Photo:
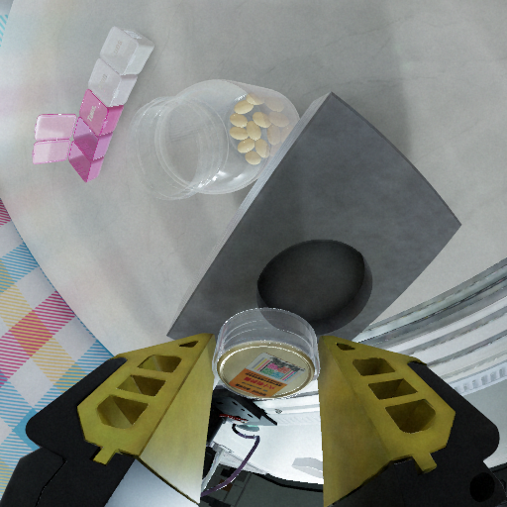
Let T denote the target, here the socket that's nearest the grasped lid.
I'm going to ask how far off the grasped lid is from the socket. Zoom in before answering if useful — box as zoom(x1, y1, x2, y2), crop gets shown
zoom(160, 130, 460, 430)
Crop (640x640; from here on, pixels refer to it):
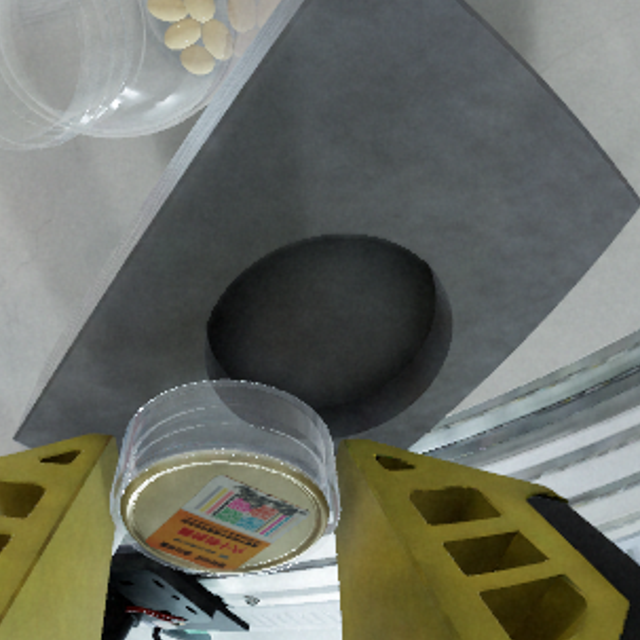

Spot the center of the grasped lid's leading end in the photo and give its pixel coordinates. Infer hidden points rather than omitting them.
[227, 458]

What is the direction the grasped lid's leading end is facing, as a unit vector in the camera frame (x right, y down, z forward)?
[0.08, -0.46, 0.89]

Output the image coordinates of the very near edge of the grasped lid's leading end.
[212, 379]

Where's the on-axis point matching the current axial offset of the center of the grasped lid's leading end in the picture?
[334, 362]

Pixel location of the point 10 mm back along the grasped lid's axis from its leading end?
[225, 500]

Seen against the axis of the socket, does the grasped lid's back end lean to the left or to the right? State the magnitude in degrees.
Left, 2°

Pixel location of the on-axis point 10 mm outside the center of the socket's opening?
[342, 390]

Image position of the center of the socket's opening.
[331, 351]

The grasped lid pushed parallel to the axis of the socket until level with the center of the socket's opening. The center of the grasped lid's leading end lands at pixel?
[227, 446]

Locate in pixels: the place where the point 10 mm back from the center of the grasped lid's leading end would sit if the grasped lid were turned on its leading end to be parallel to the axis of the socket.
[227, 500]

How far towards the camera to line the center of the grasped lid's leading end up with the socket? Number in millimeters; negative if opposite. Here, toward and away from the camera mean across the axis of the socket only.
20
